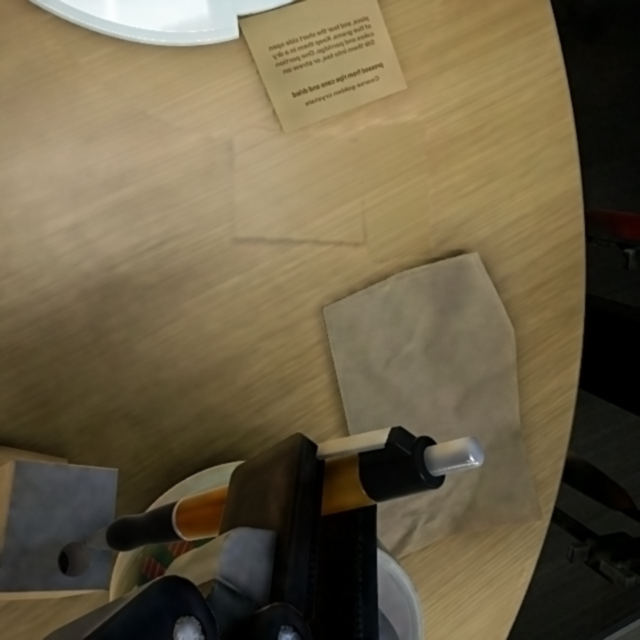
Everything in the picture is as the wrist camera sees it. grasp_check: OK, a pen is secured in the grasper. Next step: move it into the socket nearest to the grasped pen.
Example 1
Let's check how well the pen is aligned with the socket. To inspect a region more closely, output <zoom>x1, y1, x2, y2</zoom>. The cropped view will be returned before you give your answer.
<zoom>40, 470, 170, 600</zoom>
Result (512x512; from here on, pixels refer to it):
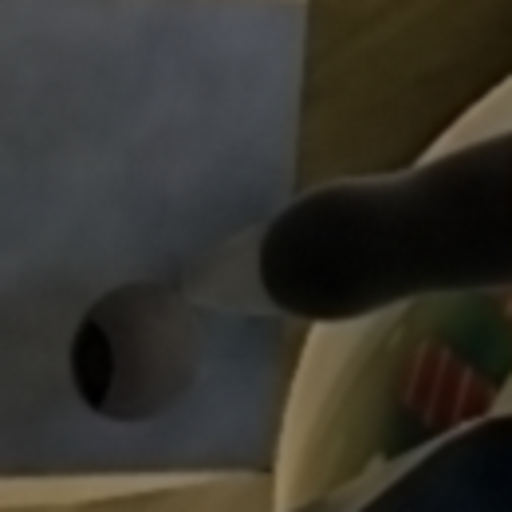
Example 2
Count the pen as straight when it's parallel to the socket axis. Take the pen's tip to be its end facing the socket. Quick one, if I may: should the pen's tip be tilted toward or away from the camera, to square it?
Away
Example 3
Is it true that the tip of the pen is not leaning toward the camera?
No
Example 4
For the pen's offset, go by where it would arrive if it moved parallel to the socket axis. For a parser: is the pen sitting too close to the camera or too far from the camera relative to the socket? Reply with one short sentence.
It is too far from the camera.
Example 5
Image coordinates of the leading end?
(194, 284)
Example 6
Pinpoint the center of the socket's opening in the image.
(137, 351)
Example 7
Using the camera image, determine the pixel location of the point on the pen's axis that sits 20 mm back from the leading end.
(329, 252)
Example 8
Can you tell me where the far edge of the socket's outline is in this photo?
(201, 333)
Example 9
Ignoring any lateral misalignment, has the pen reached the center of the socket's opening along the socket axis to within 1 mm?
Yes
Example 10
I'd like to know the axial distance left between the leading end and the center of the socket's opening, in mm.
0.7
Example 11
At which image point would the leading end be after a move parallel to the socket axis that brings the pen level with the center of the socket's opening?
(191, 285)
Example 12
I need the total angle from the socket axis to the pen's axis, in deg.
5
